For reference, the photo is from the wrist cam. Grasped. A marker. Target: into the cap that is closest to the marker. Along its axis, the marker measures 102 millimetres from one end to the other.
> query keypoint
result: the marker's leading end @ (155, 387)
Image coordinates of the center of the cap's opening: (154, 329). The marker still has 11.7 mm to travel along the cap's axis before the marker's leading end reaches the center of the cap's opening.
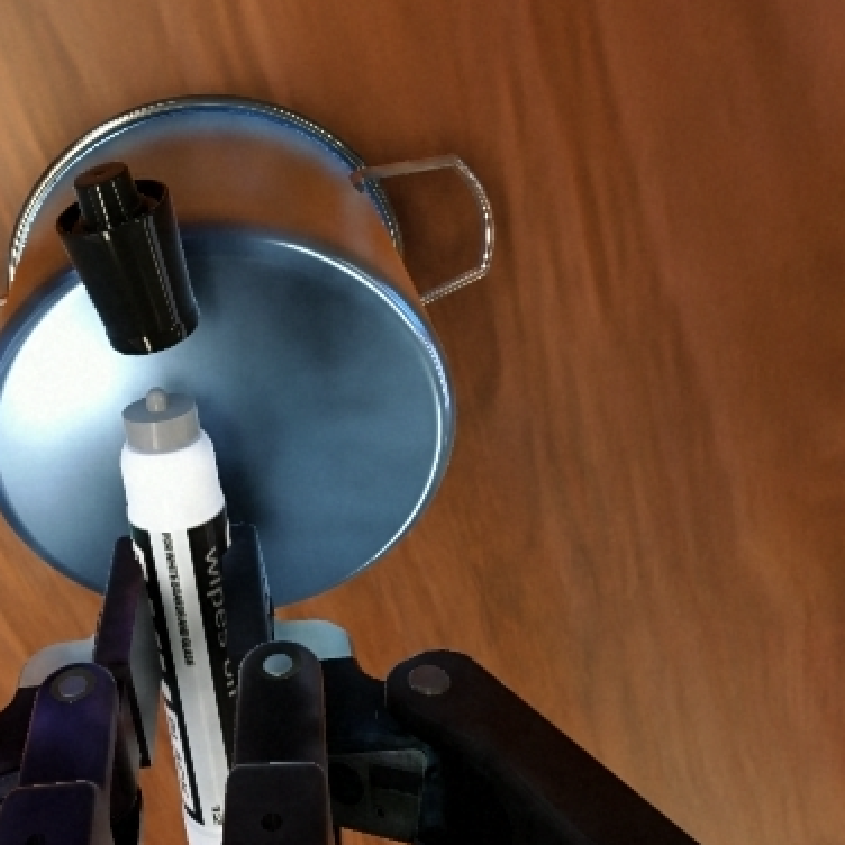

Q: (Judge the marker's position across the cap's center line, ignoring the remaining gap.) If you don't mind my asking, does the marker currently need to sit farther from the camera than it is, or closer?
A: closer

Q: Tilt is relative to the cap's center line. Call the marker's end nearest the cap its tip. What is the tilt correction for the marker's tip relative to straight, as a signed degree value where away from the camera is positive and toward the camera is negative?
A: -11°

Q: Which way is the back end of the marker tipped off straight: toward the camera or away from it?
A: The back end is tipped toward the camera.

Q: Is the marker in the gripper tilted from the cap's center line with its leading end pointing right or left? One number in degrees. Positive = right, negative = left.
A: 9

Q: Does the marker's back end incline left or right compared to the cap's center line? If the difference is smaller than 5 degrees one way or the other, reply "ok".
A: Left

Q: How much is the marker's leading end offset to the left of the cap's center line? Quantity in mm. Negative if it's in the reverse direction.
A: 3
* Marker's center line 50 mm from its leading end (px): (198, 636)
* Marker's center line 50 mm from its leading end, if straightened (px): (230, 592)
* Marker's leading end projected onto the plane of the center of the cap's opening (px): (134, 331)
